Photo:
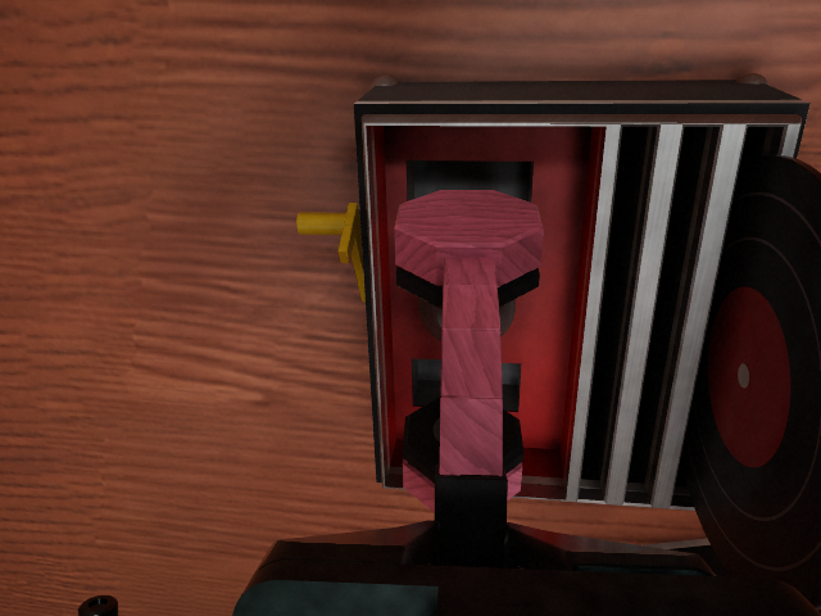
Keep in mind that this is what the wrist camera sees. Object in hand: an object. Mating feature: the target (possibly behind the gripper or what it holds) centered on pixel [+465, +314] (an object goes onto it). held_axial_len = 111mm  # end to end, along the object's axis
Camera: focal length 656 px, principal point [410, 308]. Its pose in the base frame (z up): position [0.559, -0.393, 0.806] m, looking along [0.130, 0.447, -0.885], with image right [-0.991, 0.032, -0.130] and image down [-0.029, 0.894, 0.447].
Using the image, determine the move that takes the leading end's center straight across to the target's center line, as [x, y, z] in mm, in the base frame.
[-0.3, -1.7, 0.0]

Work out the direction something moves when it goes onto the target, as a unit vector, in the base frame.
[0.00, 0.00, -1.00]

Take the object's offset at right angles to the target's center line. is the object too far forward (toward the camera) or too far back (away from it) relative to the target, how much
too far back, 1.7 mm

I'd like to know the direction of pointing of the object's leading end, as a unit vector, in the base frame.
[0.07, -0.07, -1.00]

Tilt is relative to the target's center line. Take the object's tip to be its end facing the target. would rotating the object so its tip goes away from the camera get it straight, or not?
yes

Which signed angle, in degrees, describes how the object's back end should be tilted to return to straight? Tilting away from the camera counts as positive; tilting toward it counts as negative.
-3°

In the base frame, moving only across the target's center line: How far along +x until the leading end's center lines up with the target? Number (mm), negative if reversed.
-0.3

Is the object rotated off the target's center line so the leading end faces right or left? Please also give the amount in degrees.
Left, 4°

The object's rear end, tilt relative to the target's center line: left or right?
Right

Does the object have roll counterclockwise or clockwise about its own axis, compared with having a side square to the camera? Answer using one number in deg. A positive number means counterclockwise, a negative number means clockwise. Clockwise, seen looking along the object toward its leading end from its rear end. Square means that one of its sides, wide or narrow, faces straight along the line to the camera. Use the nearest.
-2
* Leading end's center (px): [463, 325]
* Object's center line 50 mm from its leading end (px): [465, 410]
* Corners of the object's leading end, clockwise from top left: [435, 188], [498, 188], [486, 436], [435, 434]
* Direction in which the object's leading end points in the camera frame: [0.06, -0.51, 0.86]
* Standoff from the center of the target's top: 5.6 mm
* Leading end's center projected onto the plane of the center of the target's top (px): [464, 318]
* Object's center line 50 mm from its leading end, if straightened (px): [454, 401]
